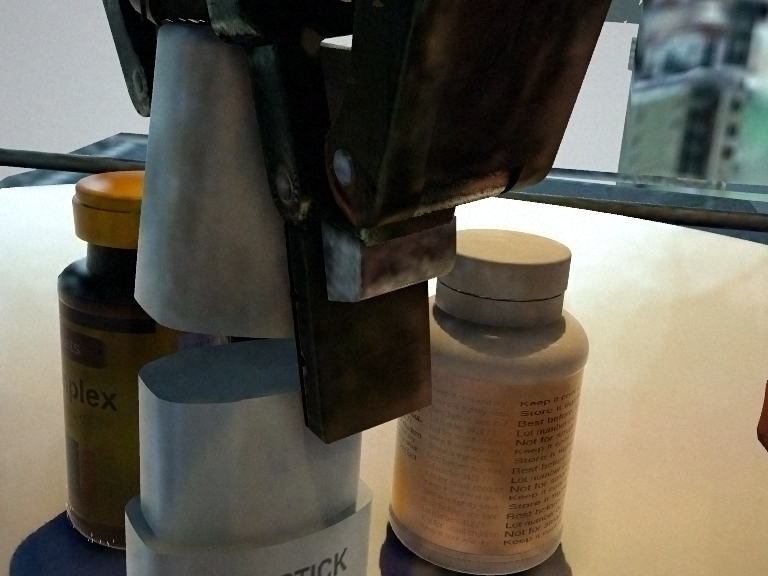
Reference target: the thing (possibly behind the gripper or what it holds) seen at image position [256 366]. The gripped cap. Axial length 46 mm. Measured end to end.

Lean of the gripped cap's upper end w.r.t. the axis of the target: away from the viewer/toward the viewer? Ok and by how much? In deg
Away, 1 degree
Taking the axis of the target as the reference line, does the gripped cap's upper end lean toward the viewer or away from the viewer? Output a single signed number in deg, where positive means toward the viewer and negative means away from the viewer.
-1
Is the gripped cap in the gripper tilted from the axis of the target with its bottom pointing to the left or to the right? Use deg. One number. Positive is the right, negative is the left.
-5
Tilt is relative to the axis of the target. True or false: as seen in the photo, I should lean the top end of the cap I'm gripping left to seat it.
True
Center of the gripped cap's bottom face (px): (271, 307)
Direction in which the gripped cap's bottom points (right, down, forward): [-0.16, 0.95, 0.27]
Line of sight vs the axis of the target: 67 degrees
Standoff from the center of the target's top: 11 mm
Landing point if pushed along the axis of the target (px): (270, 368)
